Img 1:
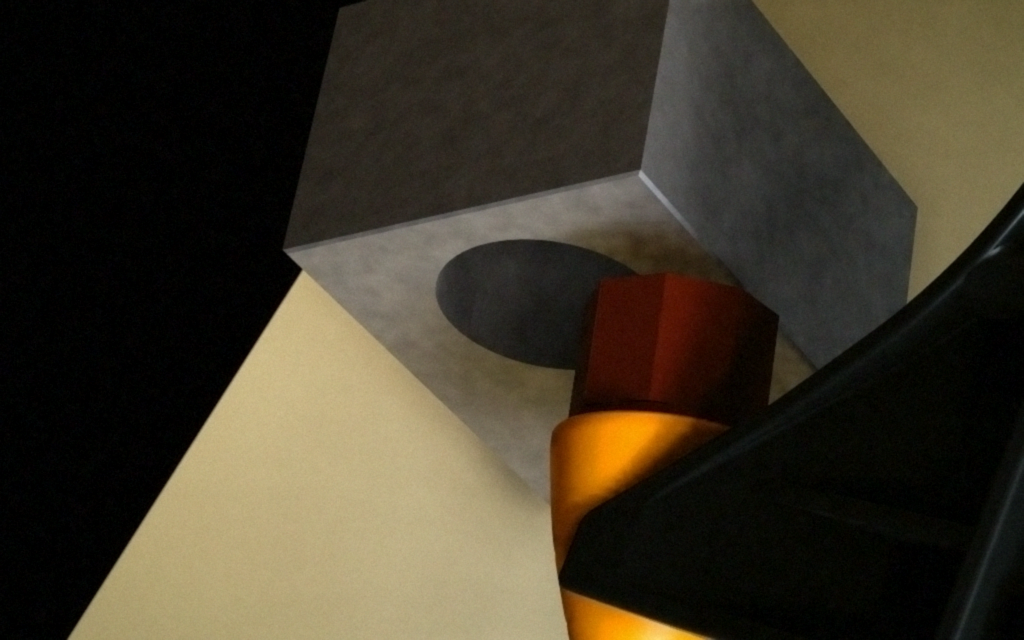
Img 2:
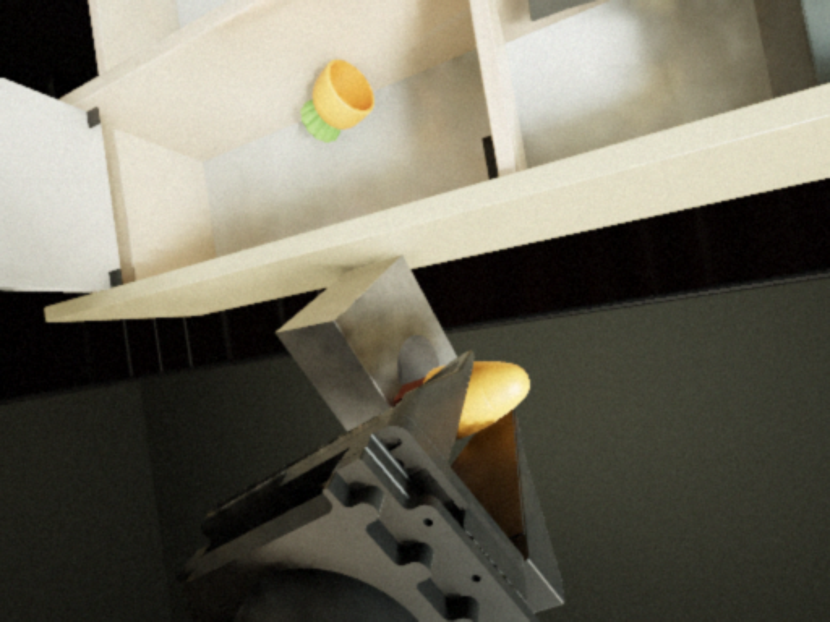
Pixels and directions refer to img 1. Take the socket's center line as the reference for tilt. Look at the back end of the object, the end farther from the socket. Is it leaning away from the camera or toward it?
Away
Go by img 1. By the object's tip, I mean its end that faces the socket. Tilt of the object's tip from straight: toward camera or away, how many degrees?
Toward, 14°
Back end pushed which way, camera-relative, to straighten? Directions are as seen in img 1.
Toward the camera.
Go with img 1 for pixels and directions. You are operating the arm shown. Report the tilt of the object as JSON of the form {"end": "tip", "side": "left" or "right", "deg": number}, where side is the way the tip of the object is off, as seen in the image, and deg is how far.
{"end": "tip", "side": "left", "deg": 2}
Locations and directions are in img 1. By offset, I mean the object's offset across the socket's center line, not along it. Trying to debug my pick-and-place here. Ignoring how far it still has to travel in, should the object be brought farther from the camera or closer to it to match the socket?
Farther
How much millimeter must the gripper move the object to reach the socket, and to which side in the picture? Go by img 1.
21.3 mm to the left
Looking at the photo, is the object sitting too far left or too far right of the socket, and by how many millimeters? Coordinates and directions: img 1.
Too far right, 21.3 mm
